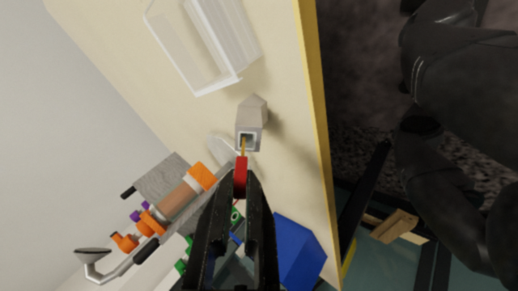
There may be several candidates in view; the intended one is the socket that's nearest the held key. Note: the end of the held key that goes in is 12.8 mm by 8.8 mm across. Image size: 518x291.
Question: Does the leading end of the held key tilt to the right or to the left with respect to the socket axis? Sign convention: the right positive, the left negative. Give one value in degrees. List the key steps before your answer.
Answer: Leading end at (244, 139)
50 mm back along its center line: (240, 182)
If it were straight, that would be at (241, 180)
The difference has a component of 0.8 px to the left
At about 1.36 px/mm, that's 0.8 / 1.36 = 0.6 mm
Its back end leans asin(0.6 / 50) = 1° that way, so its leading end points to the right
Answer: 1
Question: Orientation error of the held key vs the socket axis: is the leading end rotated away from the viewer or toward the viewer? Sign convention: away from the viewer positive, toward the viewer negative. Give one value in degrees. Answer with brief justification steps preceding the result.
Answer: If it were straight, the held key would be seen about 37° from end-on
It's seen about 40° from end-on
Its back end leans 40 - 37 = 3° away from the viewer, so its leading end points toward the viewer
Answer: -3
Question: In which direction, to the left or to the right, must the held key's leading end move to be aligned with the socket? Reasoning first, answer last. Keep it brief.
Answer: Leading end at (244, 139), socket at (247, 141)
Gap along the axis ≈ 0.9 mm
Pushed straight in, it lands at (244, 138)
Its miss has a component of 3.1 px to the left
Scale that way ≈ 1.03 px/mm
Offset = 3.1 / 1.03 = 3.0 mm
Answer: right
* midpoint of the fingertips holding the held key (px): (241, 171)
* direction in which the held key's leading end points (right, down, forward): [-0.01, -0.66, 0.75]
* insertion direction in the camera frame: [-0.03, -0.63, 0.77]
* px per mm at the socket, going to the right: 1.0
